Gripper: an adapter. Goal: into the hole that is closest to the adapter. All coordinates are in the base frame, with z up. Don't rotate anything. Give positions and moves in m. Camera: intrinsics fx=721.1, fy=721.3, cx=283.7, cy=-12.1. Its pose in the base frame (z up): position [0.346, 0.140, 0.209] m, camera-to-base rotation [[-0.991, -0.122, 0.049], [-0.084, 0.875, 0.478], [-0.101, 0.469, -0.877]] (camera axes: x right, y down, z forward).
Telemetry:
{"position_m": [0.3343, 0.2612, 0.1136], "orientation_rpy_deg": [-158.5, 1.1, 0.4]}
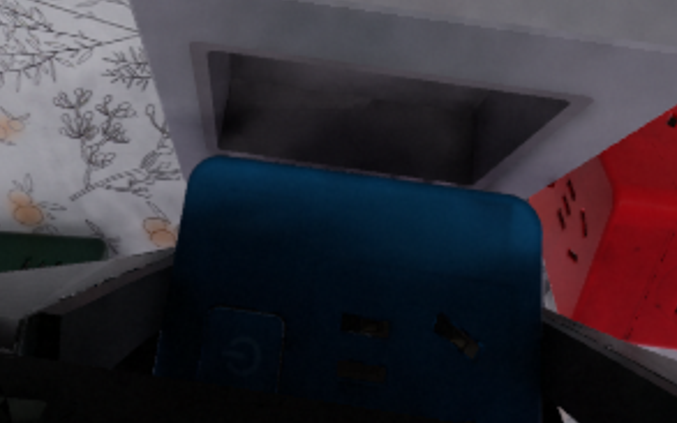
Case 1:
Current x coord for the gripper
0.3343 m
